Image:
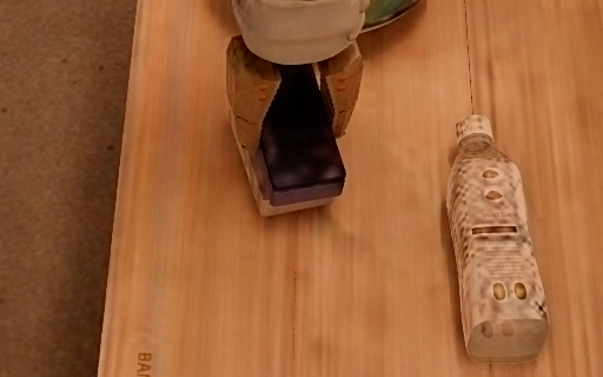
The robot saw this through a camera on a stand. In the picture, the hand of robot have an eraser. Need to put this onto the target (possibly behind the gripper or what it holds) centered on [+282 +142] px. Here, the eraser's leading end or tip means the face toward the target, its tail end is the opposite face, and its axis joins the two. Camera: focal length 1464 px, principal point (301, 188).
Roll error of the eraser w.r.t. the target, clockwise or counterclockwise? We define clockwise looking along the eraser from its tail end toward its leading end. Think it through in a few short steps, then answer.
Across its leading end, its midline runs from (252, 142) to (322, 130)
Matched to the target, that would run from (252, 143) to (321, 130)
So it's rolled about 2° clockwise
Answer: clockwise
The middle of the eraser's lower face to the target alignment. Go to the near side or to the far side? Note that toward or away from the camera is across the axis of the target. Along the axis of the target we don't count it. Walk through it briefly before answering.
Leading end at (287, 136), target at (282, 142)
Gap along the axis ≈ 12.6 mm
Pushed straight on, it lands at (286, 145)
Its miss has a component of 3.0 px to the near side
Scale that way ≈ 0.97 px/mm
Offset = 3.0 / 0.97 = 3.1 mm
Answer: far side
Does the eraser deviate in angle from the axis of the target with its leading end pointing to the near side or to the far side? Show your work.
Leading end at (287, 136)
20 mm back along its center line: (289, 122)
If it were straight, that would be at (289, 121)
The difference has a component of 1.1 px to the near side
At about 0.98 px/mm, that's 1.1 / 0.98 = 1.1 mm
Its tail end leans asin(1.1 / 20) = 3° that way, so its leading end points to the far side
Answer: far side
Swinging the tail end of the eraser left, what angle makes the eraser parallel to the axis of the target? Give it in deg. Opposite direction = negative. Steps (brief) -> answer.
Leading end at (287, 136)
20 mm back along its center line: (289, 122)
If it were straight, that would be at (289, 121)
The difference has a component of 0.8 px right
At about 1.25 px/mm, that's 0.8 / 1.25 = 0.6 mm
Its tail end leans asin(0.6 / 20) = 2° that way, so its leading end points left
Answer: 2
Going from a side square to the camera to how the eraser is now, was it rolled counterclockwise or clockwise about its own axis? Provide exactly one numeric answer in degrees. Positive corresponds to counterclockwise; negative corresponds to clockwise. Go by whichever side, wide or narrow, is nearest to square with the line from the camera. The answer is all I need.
22
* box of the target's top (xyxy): [228, 85, 338, 202]
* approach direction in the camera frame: [-0.07, 0.57, 0.82]
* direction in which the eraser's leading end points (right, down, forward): [-0.10, 0.53, 0.85]
